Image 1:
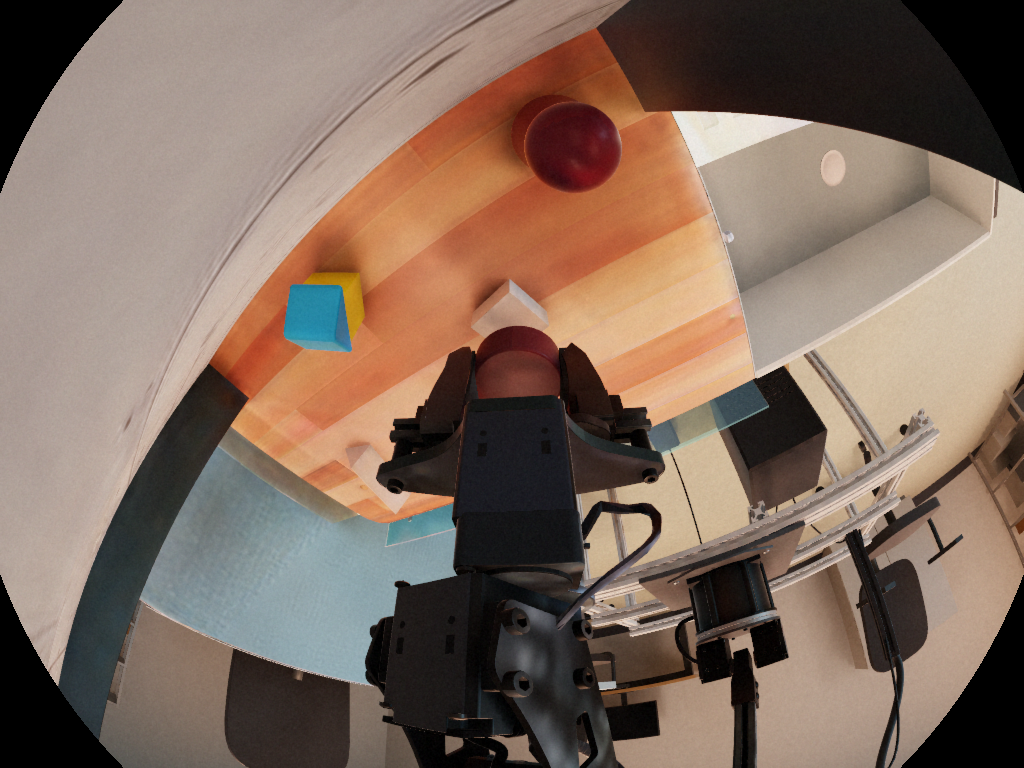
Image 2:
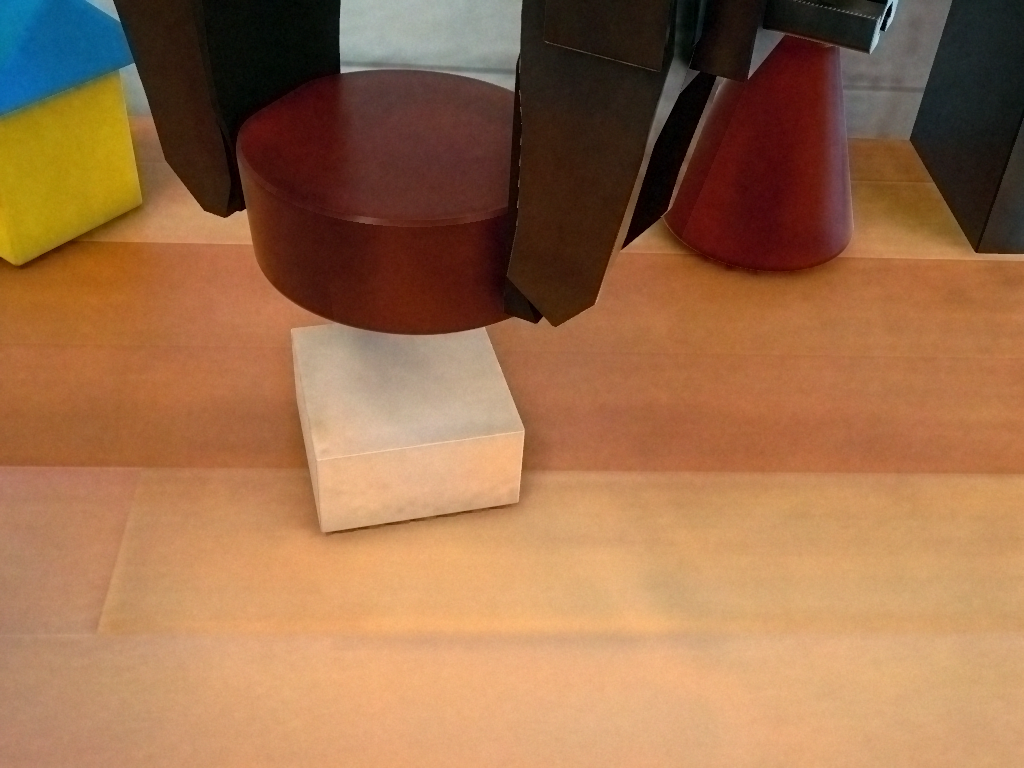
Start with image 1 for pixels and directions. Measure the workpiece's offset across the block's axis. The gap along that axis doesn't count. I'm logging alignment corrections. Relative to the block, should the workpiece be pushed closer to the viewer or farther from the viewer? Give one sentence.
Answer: It should be pushed closer to the viewer.

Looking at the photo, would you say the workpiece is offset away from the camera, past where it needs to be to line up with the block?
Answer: Yes

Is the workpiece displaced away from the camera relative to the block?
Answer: Yes

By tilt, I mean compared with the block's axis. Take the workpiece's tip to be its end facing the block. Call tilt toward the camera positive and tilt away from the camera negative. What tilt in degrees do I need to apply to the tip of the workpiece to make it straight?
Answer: +2°

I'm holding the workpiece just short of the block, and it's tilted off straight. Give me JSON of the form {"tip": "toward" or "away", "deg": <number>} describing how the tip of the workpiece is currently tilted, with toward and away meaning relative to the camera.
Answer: {"tip": "away", "deg": 2}

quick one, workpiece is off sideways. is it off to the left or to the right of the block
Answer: to the right
